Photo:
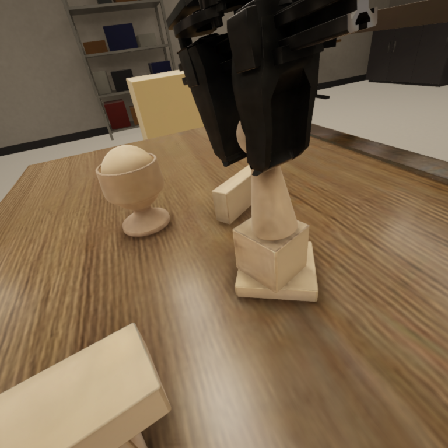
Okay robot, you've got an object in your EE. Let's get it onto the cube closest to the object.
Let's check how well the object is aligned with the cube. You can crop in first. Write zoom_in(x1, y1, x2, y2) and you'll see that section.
zoom_in(220, 140, 370, 290)
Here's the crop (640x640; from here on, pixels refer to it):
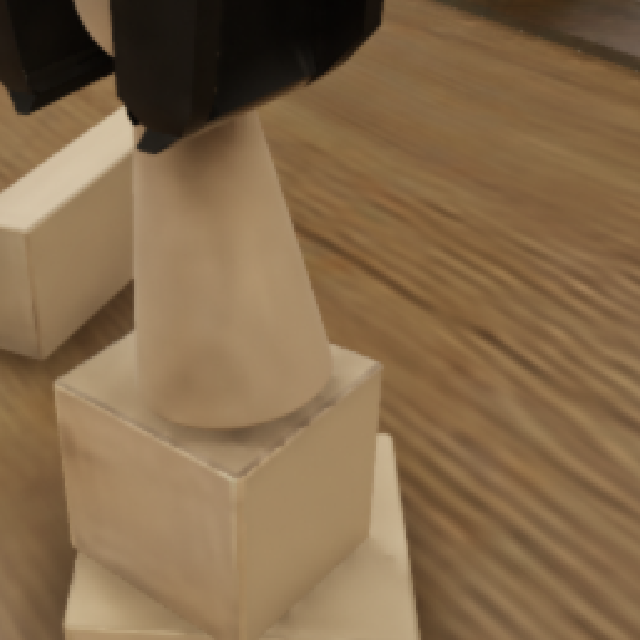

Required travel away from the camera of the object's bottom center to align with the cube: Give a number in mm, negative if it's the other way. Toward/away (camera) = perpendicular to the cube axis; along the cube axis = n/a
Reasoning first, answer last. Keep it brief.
Bottom at [232, 372], cube at [214, 371]
Gap along the axis ≈ 1.7 mm
Pushed straight on, it lands at [233, 383]
Its miss has a component of 12.2 px toward the camera
Scale that way ≈ 4.57 px/mm
Offset = 12.2 / 4.57 = 2.7 mm
=> 2.7

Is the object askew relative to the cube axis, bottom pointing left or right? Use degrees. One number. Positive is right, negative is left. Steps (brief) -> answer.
Bottom at [232, 372]
30 mm back along its center line: [198, 151]
If it were straight, that would be at [228, 150]
The difference has a component of 30.3 px left
At about 9.18 px/mm, that's 30.3 / 9.18 = 3.3 mm
Its top leans asin(3.3 / 30) = 6° that way, so its bottom points right
=> 6

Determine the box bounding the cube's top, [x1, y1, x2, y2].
[48, 287, 387, 480]

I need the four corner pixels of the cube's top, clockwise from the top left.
[48, 381], [195, 287], [387, 362], [238, 480]

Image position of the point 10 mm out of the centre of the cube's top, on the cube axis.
[212, 305]

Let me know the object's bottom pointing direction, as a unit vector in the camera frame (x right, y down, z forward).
[0.23, 0.82, 0.52]

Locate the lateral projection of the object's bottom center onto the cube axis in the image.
[214, 360]
